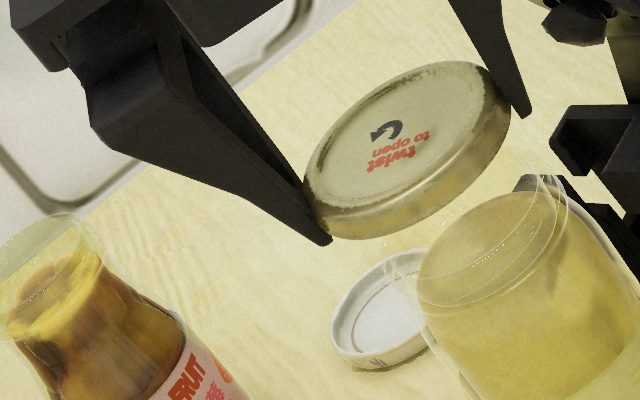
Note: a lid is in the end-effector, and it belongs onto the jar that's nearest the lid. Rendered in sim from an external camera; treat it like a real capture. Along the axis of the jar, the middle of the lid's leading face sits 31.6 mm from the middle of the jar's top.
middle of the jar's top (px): (459, 212)
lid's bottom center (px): (412, 158)
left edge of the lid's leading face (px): (319, 225)
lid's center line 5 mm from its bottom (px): (402, 144)
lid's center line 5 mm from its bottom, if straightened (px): (401, 144)
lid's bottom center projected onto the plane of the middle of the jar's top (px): (476, 245)

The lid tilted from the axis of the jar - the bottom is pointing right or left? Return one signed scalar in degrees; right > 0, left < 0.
-0.4

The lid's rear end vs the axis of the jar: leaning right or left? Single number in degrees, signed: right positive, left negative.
0.4

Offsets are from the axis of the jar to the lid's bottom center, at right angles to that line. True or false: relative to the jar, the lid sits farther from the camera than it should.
False
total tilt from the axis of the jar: 0.4°
